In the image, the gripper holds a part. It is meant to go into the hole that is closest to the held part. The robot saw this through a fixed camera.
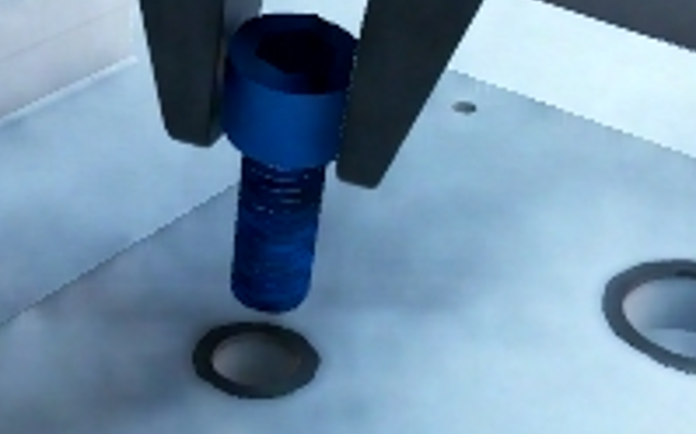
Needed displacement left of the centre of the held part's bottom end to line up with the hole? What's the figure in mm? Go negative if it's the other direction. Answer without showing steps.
1.2
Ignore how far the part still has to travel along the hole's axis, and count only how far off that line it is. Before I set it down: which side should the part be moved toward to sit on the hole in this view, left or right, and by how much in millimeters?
Left, 1.2 millimeters
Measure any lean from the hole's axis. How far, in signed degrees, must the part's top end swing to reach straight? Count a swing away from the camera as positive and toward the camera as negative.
+9.4°
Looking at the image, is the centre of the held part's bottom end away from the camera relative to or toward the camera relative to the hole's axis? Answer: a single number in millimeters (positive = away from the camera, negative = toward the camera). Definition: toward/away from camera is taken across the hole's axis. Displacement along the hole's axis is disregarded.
4.5
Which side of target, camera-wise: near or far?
Far.
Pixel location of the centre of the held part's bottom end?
[269, 289]
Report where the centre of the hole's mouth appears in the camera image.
[256, 358]
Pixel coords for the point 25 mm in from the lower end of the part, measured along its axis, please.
[294, 79]
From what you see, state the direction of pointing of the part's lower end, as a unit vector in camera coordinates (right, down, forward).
[-0.13, 0.63, 0.76]
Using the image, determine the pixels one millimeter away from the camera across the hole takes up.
5.9
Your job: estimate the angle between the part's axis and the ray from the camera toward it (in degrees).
47.1°
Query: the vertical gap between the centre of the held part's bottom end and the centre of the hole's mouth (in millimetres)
5.3 mm
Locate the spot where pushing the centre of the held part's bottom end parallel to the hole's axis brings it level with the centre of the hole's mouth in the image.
[268, 333]
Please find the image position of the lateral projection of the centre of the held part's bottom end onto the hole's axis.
[256, 315]
